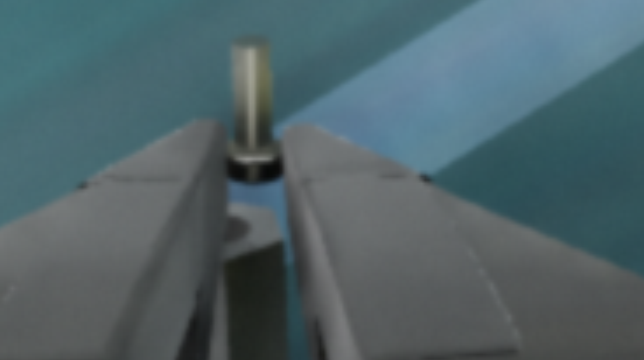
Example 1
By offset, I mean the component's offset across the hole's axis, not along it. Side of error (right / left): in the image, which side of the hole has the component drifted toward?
Right

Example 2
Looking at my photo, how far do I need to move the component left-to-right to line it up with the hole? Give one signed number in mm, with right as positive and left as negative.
-4 mm

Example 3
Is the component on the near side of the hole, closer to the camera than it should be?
Yes

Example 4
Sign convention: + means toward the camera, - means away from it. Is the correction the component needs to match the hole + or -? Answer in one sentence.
The correction is -.
